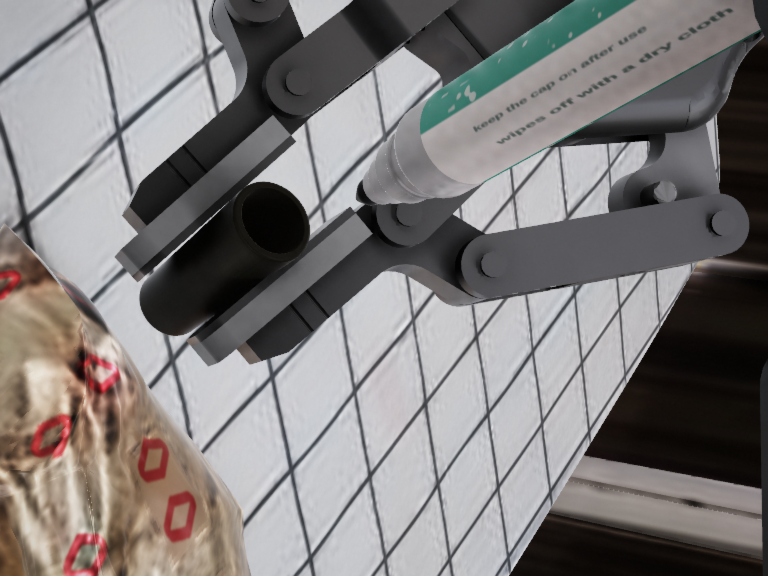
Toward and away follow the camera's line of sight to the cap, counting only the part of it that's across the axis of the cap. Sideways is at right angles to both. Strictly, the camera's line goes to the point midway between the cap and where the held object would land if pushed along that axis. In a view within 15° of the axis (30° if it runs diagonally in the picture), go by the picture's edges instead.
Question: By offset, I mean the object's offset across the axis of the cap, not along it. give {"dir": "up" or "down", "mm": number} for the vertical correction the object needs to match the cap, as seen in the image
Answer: {"dir": "up", "mm": 6.3}

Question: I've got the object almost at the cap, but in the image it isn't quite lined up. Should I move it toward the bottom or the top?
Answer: top

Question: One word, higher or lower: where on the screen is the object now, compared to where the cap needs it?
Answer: lower

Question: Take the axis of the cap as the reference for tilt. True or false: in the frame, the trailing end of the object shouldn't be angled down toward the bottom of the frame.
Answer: True

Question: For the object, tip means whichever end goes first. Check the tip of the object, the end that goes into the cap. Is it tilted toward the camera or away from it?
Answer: Away from it

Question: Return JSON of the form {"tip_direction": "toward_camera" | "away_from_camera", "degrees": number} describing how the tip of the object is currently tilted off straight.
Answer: {"tip_direction": "away_from_camera", "degrees": 9.6}
